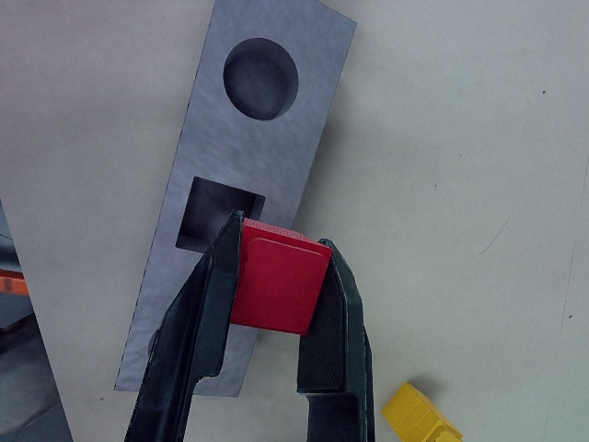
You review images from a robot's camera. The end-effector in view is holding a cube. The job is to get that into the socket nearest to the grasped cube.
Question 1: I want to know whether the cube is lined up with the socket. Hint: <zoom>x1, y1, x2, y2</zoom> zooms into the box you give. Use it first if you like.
<zoom>160, 160, 390, 390</zoom>
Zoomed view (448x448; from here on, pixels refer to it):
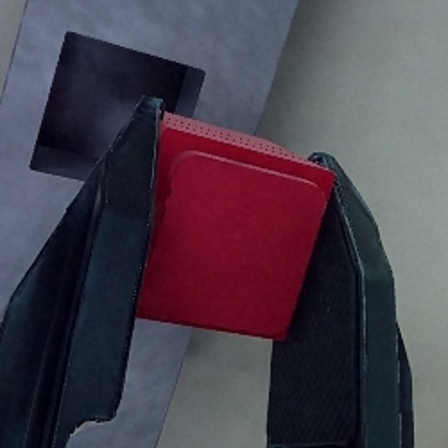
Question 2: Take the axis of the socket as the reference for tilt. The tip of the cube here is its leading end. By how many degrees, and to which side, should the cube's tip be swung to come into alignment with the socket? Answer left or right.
3 degrees, right
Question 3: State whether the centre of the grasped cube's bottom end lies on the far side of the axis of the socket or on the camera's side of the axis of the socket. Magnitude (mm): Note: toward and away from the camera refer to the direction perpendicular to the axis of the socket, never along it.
19 mm to the far side
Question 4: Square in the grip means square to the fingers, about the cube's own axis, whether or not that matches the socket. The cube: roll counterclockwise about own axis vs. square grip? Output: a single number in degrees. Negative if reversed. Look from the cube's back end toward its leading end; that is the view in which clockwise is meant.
2
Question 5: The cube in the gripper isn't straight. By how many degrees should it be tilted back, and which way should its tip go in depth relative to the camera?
5°, tip toward the camera
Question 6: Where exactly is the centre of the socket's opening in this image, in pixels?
(119, 119)
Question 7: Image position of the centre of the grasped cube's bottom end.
(187, 189)
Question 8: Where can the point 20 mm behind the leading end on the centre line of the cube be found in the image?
(206, 212)
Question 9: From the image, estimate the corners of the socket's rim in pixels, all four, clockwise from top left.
(66, 30), (206, 70), (167, 198), (28, 169)
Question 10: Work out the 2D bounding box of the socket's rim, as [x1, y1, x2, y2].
[28, 30, 206, 198]
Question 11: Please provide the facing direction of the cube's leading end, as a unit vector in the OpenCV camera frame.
[-0.30, -0.12, 0.95]
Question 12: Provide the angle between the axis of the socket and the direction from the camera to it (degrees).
13
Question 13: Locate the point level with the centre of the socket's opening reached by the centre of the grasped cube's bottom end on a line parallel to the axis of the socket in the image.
(179, 173)
